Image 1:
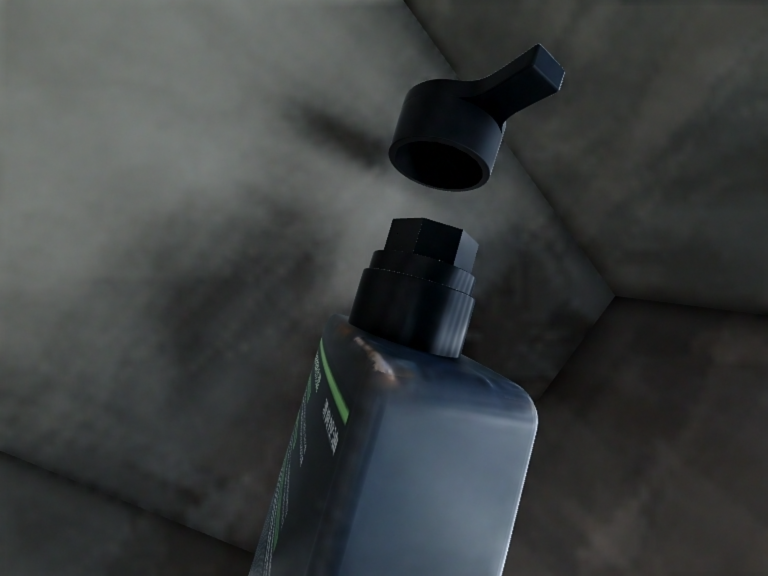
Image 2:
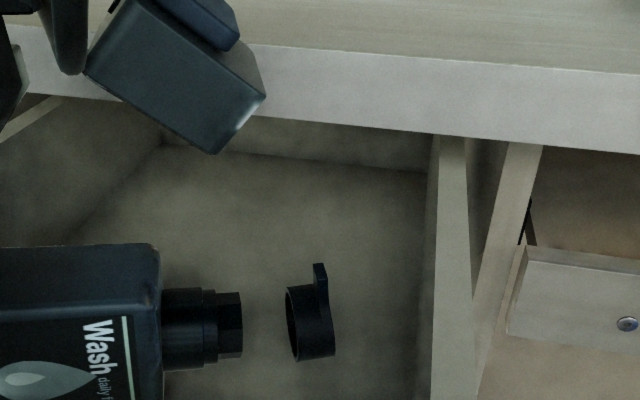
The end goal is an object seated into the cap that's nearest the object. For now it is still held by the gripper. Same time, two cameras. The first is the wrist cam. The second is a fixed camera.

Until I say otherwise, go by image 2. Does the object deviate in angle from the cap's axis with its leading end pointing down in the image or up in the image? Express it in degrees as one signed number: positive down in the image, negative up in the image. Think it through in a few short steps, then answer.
Leading end at (239, 324)
50 mm back along its center line: (103, 334)
If it were straight, that would be at (105, 345)
The difference has a component of 10.7 px up in the image
At about 2.75 px/mm, that's 10.7 / 2.75 = 3.9 mm
Its back end leans asin(3.9 / 50) = 4° that way, so its leading end points down in the image
=> 4
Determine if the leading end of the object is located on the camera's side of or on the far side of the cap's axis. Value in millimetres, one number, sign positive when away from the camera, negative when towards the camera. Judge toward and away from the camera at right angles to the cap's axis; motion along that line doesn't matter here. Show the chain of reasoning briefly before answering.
Image 2: leading end at (239, 324), cap at (291, 324)
Image 1: leading end at (431, 236), cap at (437, 168)
Let g be the gap along the axis, d the offset away from image 2's camera, and s the offset downward in image 2
s ≈ -3.1 mm
In image 2 it looks 19.9 mm out along the axis: 0.99 g + 0.12 d = 19.9
In image 1 it looks 4.1 mm across the axis (right is positive): -0.9 d + 0.43 s = 4.1
Solving: g = 20.8 mm, d = -6.0 mm
=> -6.0
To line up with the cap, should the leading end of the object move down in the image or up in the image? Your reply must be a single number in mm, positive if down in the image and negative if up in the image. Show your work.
Leading end at (239, 324), cap at (291, 324)
Gap along the axis ≈ 20.7 mm
Pushed straight in, it lands at (291, 316)
Its miss has a component of 7.8 px up in the image
Scale that way ≈ 2.53 px/mm
Offset = 7.8 / 2.53 = 3.1 mm
=> 3.1
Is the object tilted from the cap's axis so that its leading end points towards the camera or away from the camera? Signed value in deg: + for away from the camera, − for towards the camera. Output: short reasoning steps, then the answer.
If it were straight, the object would be seen about 88° from end-on
It's seen about 85° from end-on
Its back end leans 88 - 85 = 3° towards the camera, so its leading end points away from the camera
=> 3
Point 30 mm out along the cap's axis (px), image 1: (407, 265)
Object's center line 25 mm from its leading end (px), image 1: (406, 323)
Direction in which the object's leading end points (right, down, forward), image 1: [0.28, -0.96, 0.06]
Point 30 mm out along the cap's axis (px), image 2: (216, 336)
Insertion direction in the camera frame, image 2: [0.97, -0.11, 0.20]
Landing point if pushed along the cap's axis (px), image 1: (454, 163)
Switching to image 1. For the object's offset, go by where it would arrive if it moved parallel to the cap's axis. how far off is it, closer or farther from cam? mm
closer, 5.3 mm
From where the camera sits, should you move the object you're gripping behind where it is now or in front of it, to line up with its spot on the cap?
Behind
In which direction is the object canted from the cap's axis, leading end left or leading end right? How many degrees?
1° left
